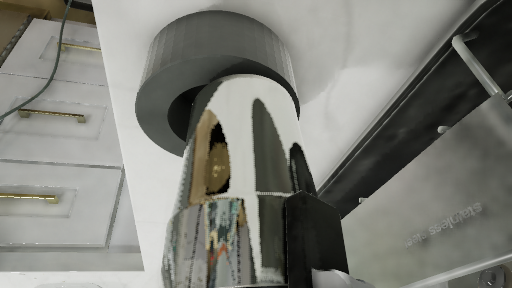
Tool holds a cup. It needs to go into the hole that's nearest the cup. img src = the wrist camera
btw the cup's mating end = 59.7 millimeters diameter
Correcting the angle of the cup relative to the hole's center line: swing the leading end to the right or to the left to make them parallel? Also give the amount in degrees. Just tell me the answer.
0°
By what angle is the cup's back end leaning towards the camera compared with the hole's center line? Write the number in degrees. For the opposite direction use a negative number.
-1
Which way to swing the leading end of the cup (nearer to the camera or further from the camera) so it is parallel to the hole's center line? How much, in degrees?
Further, 1°
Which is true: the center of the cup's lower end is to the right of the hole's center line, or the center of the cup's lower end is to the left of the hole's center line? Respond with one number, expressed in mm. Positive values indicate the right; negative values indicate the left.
13.6
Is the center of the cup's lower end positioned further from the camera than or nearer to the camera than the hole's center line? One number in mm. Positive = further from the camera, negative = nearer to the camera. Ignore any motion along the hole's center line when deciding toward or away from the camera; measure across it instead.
-15.1
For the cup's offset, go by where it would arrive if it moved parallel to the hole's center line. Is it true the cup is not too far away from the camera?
Yes
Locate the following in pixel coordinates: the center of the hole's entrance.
(220, 121)
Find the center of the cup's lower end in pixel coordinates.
(243, 107)
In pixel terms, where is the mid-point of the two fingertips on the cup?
(250, 217)
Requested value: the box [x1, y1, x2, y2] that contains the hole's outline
[167, 83, 270, 150]
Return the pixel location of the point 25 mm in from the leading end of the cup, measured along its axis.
(244, 144)
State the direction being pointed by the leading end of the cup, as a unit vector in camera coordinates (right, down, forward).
[-0.05, -0.82, 0.57]
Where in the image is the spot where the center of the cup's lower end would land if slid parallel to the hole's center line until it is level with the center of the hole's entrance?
(243, 104)
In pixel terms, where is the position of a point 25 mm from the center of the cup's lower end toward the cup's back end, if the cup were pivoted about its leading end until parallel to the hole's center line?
(245, 143)
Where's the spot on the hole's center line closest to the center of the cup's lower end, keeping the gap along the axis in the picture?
(220, 125)
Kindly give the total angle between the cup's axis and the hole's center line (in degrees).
1°
